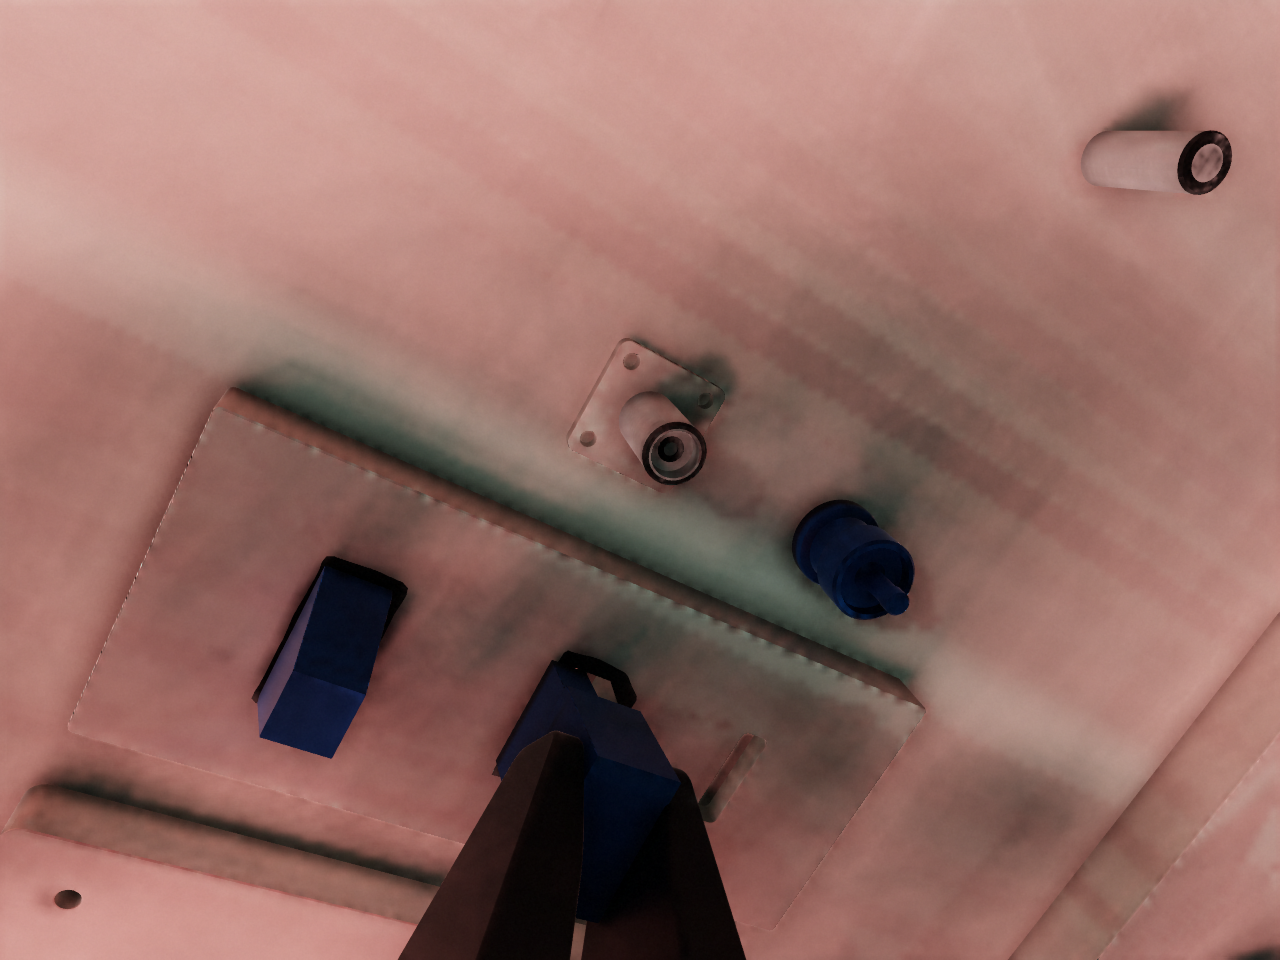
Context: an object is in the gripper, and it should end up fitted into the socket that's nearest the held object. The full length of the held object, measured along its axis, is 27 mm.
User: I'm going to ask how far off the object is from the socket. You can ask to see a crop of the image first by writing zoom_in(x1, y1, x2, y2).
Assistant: zoom_in(340, 600, 700, 960)
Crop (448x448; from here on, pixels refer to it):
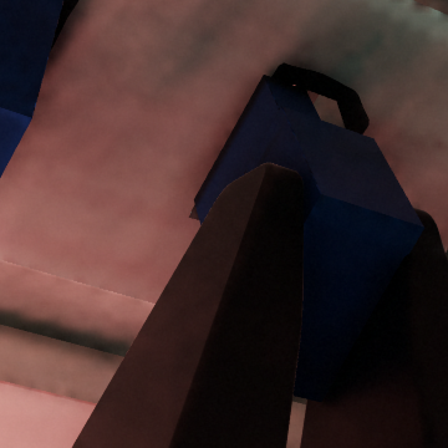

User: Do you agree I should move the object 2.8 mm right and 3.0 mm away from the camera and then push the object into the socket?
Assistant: No. Tilt the object's tail end 5° left, pivoting on its leading end. Then make that move, and guide it straight in.
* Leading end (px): (261, 148)
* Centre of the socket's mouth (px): (288, 158)
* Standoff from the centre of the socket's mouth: 1.0 mm
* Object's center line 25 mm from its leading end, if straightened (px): (295, 300)
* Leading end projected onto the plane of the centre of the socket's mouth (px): (260, 144)
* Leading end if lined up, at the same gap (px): (289, 163)
